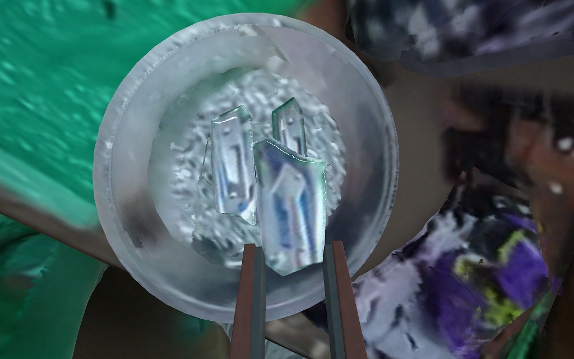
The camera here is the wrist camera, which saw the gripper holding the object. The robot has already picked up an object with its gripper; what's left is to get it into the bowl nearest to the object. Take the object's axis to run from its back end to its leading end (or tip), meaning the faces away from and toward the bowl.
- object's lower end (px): [291, 219]
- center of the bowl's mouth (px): [270, 181]
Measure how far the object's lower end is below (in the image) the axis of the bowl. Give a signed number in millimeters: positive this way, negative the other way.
15
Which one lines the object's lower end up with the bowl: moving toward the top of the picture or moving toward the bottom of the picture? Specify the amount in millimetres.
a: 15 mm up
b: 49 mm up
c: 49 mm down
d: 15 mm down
a
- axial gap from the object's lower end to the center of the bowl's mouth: 13 mm
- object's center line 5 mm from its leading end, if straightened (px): [295, 222]
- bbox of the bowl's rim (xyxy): [107, 25, 391, 314]
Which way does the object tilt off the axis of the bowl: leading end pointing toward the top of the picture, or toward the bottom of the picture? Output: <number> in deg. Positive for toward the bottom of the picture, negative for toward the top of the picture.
-1.2
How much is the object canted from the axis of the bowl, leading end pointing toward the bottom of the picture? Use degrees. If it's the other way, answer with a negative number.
-1.2
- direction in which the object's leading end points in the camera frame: [-0.01, -0.20, 0.98]
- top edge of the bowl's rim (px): [269, 24]
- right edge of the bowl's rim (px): [392, 174]
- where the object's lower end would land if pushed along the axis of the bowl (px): [282, 211]
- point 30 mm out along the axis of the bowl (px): [291, 194]
